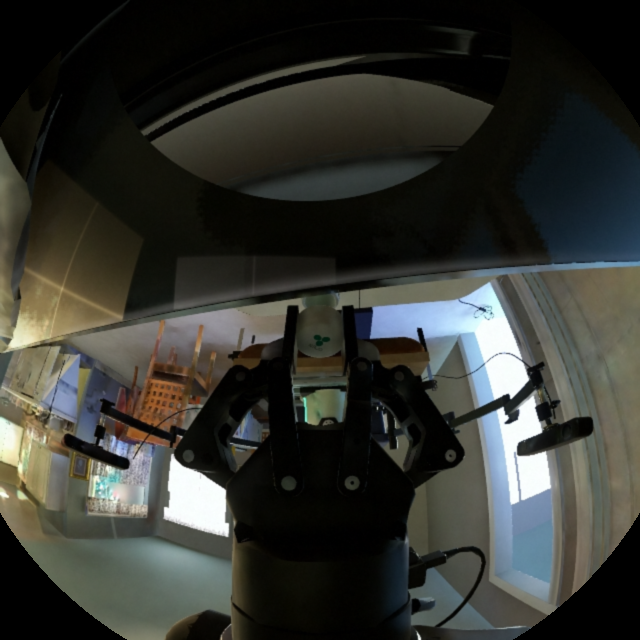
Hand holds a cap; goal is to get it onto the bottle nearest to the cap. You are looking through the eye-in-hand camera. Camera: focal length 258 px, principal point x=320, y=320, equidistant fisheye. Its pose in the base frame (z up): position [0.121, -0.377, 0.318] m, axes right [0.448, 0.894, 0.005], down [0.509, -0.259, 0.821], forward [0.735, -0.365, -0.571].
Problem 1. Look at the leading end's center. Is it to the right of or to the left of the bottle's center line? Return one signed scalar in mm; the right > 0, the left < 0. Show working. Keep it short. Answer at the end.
Leading end at x=319, y=322, bottle at x=320, y=302
Gap along the axis ≈ 16.4 mm
Pushed straight on, it lands at x=319, y=302
Its miss has a component of 0.6 px to the left
Scale that way ≈ 1.49 px/mm
Offset = 0.6 / 1.49 = 0.4 mm
=> -0.4
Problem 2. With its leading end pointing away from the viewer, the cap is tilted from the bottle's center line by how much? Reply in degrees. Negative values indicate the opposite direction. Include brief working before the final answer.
If it were straight, the cap would be seen about 56° from end-on
It's seen about 43° from end-on
Its tail end leans 56 - 43 = 13° toward the viewer, so its leading end points away from the viewer
=> 13
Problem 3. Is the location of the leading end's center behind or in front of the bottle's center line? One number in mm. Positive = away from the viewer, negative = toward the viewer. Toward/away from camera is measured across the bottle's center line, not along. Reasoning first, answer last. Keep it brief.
Leading end at x=319, y=322, bottle at x=320, y=302
Gap along the axis ≈ 16.4 mm
Pushed straight on, it lands at x=319, y=302
Its miss has a component of 0.3 px toward the viewer
Scale that way ≈ 0.94 px/mm
Offset = 0.3 / 0.94 = 0.3 mm
=> -0.3
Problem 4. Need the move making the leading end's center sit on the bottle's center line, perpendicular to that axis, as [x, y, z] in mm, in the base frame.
[0.5, 0.2, 0.0]
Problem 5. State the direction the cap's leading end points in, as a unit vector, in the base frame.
[0.20, -0.10, -0.98]
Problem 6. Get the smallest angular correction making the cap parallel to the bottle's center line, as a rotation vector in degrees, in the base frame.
[6, 11, 0]
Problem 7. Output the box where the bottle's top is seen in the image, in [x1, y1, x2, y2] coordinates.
[301, 290, 338, 313]
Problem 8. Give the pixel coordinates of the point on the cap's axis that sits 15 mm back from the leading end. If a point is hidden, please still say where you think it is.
x=319, y=339
